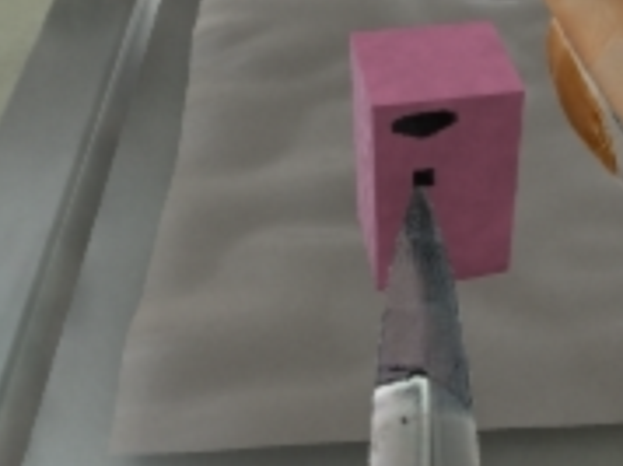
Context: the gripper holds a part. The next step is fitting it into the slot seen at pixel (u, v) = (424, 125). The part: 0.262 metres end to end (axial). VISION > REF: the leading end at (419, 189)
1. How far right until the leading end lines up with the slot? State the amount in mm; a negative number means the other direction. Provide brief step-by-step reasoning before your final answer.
Leading end at (419, 189), slot at (424, 125)
Gap along the axis ≈ 18.5 mm
Pushed straight in, it lands at (403, 141)
Its miss has a component of 24.9 px left
Scale that way ≈ 4.26 px/mm
Offset = 24.9 / 4.26 = 5.8 mm
Answer: 5.8
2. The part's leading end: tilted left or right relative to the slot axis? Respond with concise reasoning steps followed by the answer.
Leading end at (419, 189)
50 mm back along its center line: (422, 343)
If it were straight, that would be at (471, 351)
The difference has a component of 43.6 px left
At about 5.35 px/mm, that's 43.6 / 5.35 = 8.1 mm
Its back end leans asin(8.1 / 50) = 9° that way, so its leading end points right
Answer: right
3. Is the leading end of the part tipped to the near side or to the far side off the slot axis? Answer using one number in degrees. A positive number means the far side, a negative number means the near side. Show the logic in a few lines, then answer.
If it were straight, the part would be seen about 40° from end-on
It's seen about 34° from end-on
Its back end leans 40 - 34 = 6° to the near side, so its leading end points to the far side
Answer: 6
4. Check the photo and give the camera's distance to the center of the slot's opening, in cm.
24.0 cm
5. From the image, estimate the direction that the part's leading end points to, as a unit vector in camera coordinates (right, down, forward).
[-0.04, -0.64, 0.76]
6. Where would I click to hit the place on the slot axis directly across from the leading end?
(441, 172)
